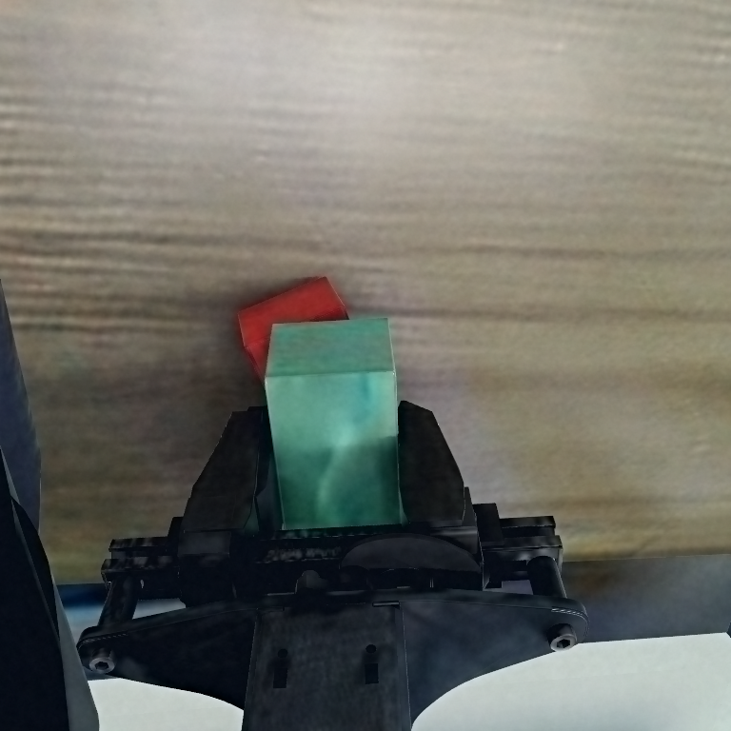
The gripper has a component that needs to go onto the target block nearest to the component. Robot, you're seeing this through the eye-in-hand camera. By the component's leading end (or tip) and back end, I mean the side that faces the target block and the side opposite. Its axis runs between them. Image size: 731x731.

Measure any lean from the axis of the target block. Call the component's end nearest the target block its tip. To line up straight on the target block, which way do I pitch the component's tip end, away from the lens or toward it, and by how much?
Away from the lens, 2°
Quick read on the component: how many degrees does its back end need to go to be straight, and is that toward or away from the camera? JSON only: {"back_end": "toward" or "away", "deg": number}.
{"back_end": "toward", "deg": 2}
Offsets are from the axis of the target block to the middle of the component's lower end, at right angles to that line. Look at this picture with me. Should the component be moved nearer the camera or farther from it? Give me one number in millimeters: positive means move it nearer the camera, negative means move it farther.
-3 mm
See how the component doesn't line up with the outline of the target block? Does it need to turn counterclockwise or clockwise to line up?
counterclockwise
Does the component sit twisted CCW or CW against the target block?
It sits twisted 17° CW.
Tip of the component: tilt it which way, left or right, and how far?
12° to the left
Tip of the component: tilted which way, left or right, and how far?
12° to the right
